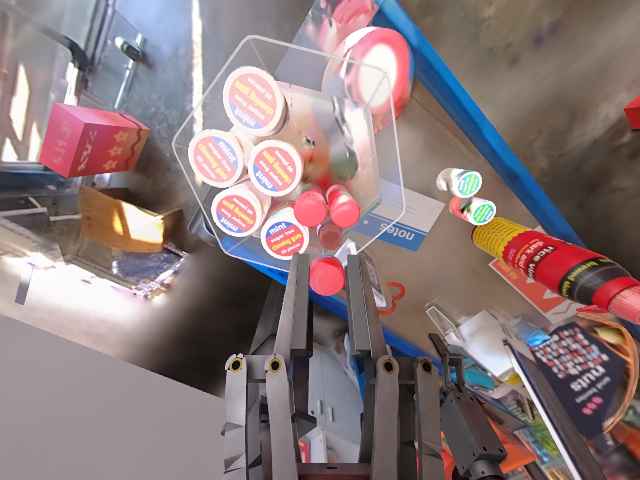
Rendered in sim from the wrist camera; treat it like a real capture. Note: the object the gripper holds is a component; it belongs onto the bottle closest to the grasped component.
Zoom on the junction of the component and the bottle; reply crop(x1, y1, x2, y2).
crop(290, 220, 400, 330)
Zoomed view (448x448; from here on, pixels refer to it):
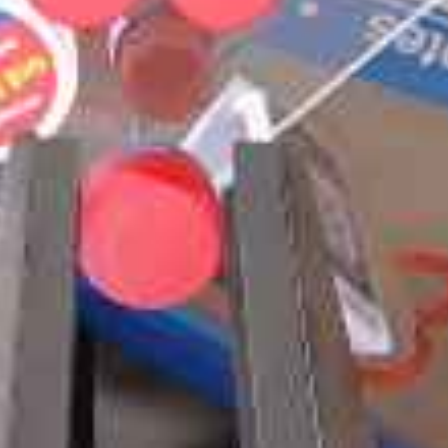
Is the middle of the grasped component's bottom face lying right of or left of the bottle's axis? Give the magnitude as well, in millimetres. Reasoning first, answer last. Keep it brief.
Leading end at [147, 205], bottle at [168, 82]
Gap along the axis ≈ 41.2 mm
Pushed straight on, it lands at [138, 116]
Its miss has a component of 34.2 px left
Scale that way ≈ 3.98 px/mm
Offset = 34.2 / 3.98 = 8.6 mm
Answer: 8.6 mm left
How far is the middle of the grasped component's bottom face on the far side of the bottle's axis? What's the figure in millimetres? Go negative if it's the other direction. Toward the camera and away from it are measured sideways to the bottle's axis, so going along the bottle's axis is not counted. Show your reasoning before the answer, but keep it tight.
Leading end at [147, 205], bottle at [168, 82]
Gap along the axis ≈ 41.2 mm
Pushed straight on, it lands at [138, 116]
Its miss has a component of 29.3 px farther from the camera
Scale that way ≈ 3.58 px/mm
Offset = 29.3 / 3.58 = 8.2 mm
Answer: 8.2
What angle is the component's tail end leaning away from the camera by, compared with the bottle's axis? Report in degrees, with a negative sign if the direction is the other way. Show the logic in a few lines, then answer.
If it were straight, the component would be seen about 33° from end-on
It's seen about 22° from end-on
Its tail end leans 33 - 22 = 11° closer to the camera, so its leading end points farther from the camera
Answer: -11
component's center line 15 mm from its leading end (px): [151, 235]
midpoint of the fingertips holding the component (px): [153, 170]
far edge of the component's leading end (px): [157, 268]
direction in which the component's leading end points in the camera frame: [-0.01, -0.24, 0.97]
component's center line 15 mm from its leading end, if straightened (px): [152, 248]
